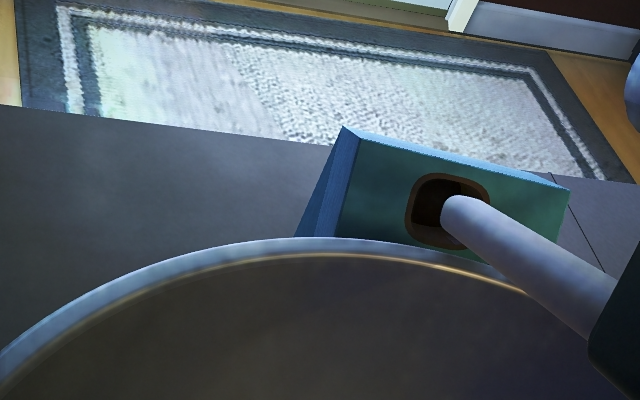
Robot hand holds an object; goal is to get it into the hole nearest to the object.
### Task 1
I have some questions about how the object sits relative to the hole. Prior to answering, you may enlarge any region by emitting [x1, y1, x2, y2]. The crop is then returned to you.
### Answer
[360, 120, 530, 290]
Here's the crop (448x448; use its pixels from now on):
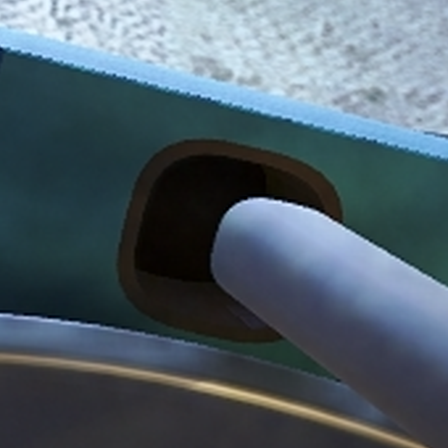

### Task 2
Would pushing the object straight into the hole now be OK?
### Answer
Yes. It's lined up and straight, so slide it straight in.
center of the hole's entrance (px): (230, 241)
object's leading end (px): (273, 251)
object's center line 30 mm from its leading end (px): (372, 330)
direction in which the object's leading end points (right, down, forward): [-0.10, -0.18, 0.98]
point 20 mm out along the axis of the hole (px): (285, 283)
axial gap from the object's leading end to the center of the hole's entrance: 12 mm
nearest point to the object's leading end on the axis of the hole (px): (261, 264)
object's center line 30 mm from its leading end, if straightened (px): (373, 323)
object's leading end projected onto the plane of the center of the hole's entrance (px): (242, 228)
